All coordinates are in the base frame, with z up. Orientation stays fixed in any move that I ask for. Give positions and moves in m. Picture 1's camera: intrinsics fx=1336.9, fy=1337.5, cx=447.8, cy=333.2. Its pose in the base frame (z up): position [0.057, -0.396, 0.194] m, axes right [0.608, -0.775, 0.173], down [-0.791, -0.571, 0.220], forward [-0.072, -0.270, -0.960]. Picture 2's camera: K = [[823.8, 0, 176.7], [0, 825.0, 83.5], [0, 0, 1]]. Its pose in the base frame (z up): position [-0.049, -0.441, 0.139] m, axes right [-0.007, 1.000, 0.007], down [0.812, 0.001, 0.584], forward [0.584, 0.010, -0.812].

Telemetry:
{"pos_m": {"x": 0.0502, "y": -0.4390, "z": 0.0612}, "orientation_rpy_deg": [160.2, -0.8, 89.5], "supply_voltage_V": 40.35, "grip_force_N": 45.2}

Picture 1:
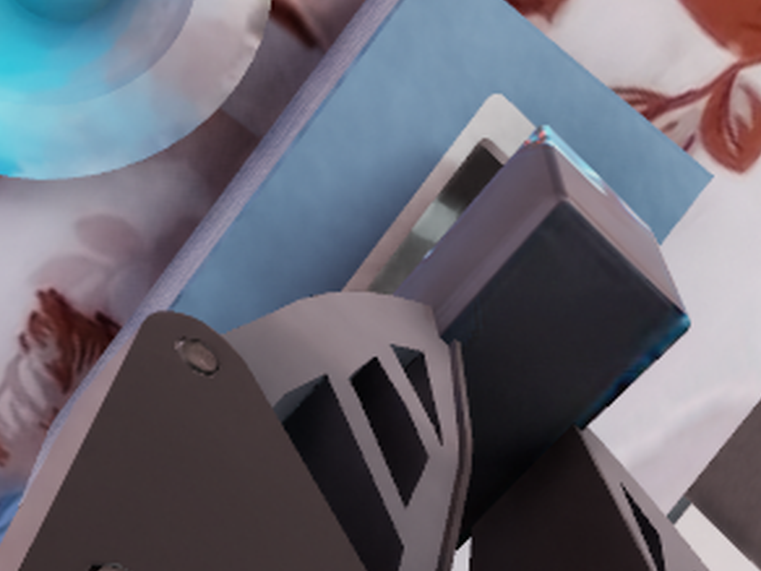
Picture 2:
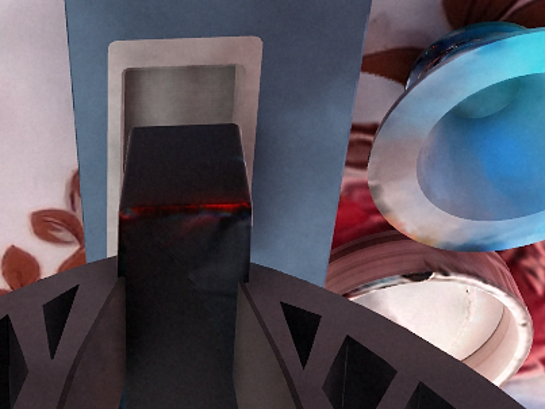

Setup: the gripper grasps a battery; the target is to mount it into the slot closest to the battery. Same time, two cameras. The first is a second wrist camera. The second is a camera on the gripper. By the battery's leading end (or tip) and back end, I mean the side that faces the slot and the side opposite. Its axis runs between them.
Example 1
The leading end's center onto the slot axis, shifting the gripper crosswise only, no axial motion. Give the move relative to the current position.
{"x": -0.0061, "y": -0.0003, "z": 0.0000}
